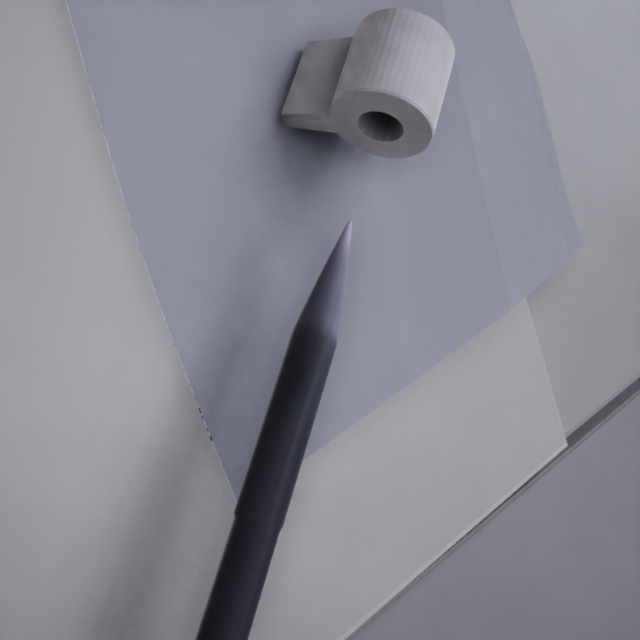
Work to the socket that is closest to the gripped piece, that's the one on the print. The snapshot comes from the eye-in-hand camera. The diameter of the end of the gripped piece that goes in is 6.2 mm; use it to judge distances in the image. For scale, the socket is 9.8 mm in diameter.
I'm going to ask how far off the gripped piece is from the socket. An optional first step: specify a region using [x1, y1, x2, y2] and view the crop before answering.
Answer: [170, 0, 550, 380]
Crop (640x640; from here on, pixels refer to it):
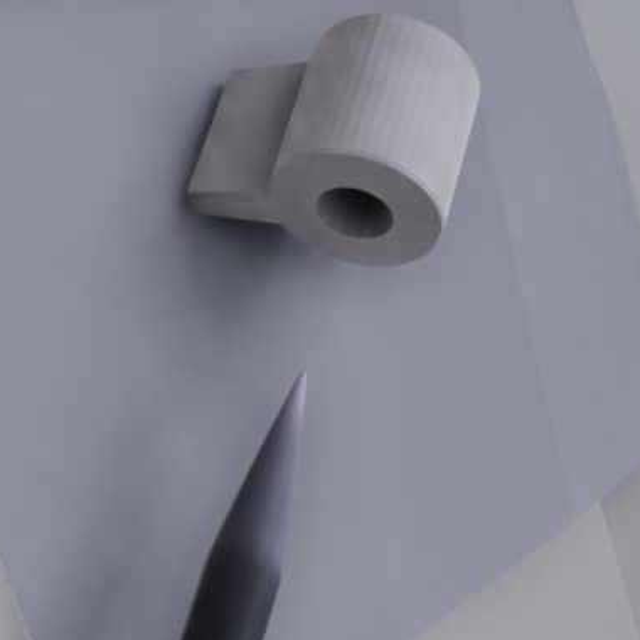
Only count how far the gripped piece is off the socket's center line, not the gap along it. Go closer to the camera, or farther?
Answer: Closer.
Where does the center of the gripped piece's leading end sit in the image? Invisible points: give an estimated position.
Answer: [303, 374]
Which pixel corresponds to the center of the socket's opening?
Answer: [354, 213]
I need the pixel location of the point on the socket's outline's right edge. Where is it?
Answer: [392, 225]
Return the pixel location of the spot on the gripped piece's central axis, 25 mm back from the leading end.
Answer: [245, 564]
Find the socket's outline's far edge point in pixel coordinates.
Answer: [347, 235]
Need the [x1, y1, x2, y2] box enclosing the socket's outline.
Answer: [315, 187, 392, 238]
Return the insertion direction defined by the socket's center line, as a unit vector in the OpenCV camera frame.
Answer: [0.27, -0.91, 0.32]
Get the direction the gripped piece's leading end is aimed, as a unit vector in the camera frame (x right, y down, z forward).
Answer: [0.27, -0.91, 0.32]
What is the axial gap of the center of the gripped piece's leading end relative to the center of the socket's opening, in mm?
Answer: 22 mm
